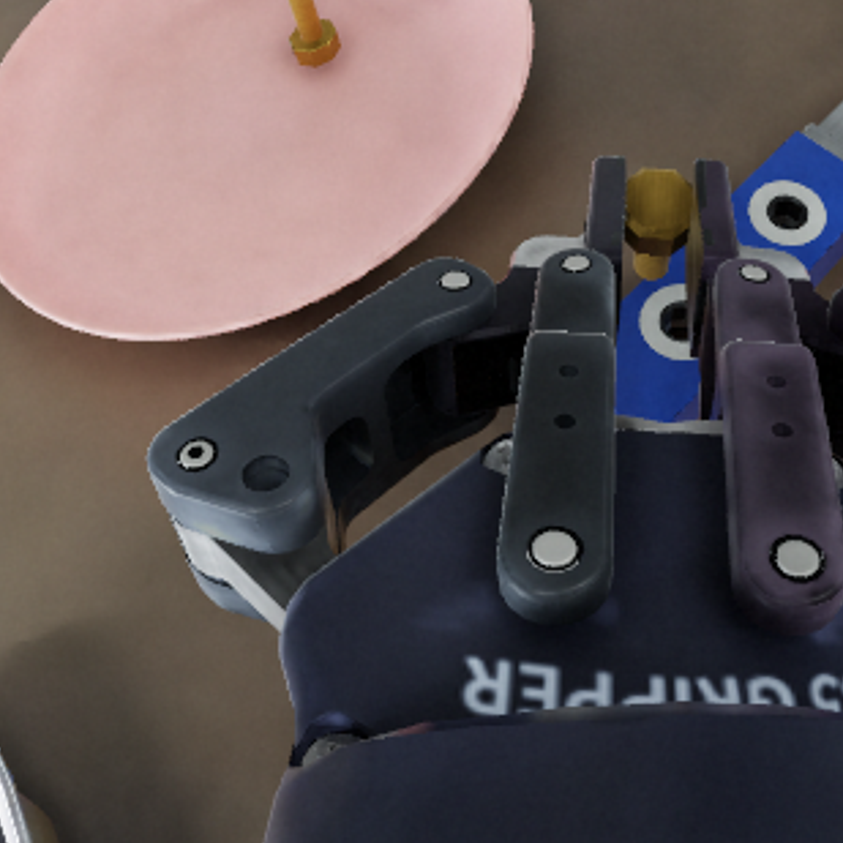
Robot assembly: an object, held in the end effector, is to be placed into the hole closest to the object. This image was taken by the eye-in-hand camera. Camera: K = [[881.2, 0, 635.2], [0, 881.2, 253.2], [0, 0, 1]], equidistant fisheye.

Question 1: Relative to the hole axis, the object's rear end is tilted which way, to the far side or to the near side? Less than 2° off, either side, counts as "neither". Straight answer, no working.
near side

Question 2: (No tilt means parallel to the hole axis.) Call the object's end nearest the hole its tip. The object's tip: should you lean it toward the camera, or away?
toward

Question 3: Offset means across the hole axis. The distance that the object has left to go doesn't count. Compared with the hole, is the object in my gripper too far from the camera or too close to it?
It's too far from the camera.

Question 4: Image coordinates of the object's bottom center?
[651, 268]

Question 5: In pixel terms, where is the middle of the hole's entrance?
[682, 321]

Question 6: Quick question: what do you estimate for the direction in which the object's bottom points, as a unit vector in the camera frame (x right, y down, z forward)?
[-0.03, 0.46, 0.89]

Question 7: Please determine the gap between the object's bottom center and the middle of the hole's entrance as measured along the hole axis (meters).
0.0194 m

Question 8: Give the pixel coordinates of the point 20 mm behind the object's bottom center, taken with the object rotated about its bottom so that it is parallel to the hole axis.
[654, 218]

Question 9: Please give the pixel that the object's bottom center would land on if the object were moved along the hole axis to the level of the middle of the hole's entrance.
[648, 308]
